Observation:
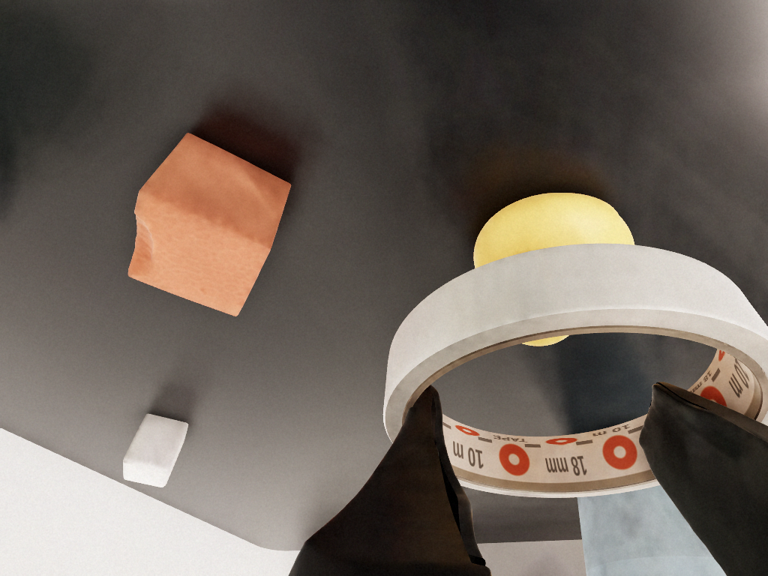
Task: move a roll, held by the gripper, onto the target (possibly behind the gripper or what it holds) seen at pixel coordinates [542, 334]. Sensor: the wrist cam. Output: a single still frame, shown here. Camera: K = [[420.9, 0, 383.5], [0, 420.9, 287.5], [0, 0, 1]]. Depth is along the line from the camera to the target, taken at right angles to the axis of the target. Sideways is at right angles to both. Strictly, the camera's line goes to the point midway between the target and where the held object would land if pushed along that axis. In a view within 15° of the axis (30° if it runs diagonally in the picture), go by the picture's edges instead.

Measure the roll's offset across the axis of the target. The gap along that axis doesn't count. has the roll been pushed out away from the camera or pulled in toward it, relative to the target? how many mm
pushed out away from the camera, 3.7 mm
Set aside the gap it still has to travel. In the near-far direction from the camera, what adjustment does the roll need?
Move it nearer the camera.
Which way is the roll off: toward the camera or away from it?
Away from the camera, 3.7 mm.
